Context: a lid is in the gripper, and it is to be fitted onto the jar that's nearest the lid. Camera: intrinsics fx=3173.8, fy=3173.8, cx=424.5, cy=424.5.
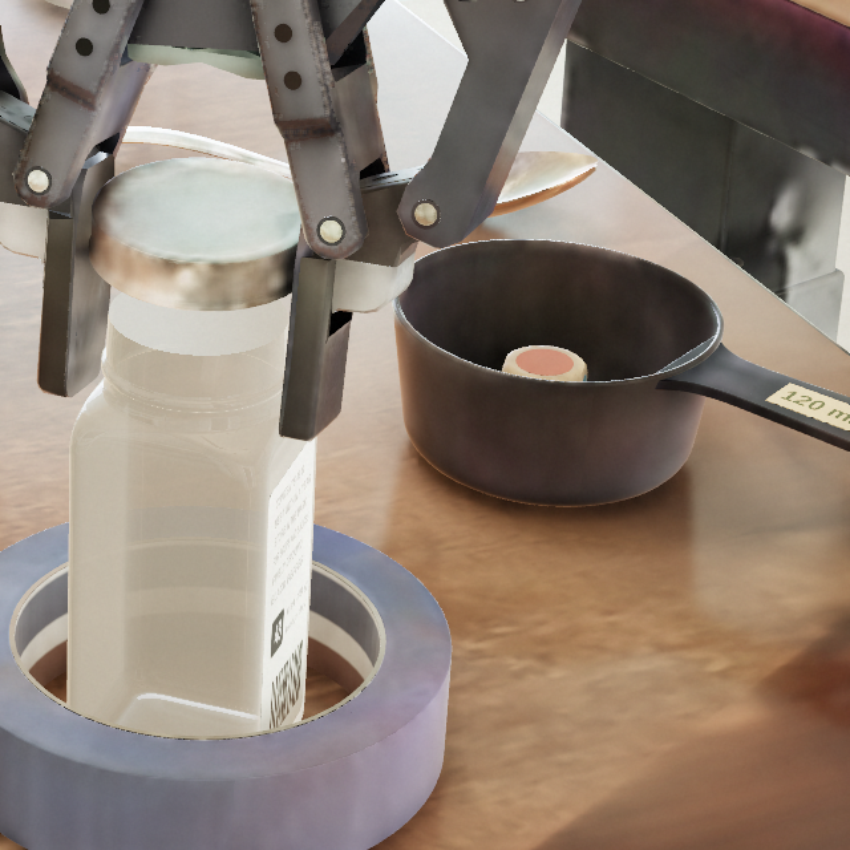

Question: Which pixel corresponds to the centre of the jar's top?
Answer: (198, 313)
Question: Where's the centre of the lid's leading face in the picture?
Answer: (202, 255)
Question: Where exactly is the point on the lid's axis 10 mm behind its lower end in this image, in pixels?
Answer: (204, 211)
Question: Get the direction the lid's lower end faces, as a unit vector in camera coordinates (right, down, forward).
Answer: [-0.07, 0.84, 0.53]
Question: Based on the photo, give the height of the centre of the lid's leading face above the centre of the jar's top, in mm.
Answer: 16
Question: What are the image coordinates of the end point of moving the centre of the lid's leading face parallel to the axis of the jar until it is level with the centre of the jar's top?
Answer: (201, 325)
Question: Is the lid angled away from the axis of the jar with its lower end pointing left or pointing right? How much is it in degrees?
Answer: 1° left
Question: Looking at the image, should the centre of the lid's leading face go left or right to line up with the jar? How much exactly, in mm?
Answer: 1 mm left
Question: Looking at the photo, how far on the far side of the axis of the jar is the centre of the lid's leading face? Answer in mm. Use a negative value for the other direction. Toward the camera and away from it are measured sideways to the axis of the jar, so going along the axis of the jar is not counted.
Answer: -5
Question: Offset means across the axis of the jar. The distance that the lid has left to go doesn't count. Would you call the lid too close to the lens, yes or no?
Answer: Yes
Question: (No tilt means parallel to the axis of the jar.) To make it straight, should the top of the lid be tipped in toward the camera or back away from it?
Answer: It should be tipped 4 degrees back away from the camera.
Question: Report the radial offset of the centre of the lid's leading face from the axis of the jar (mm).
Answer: 5
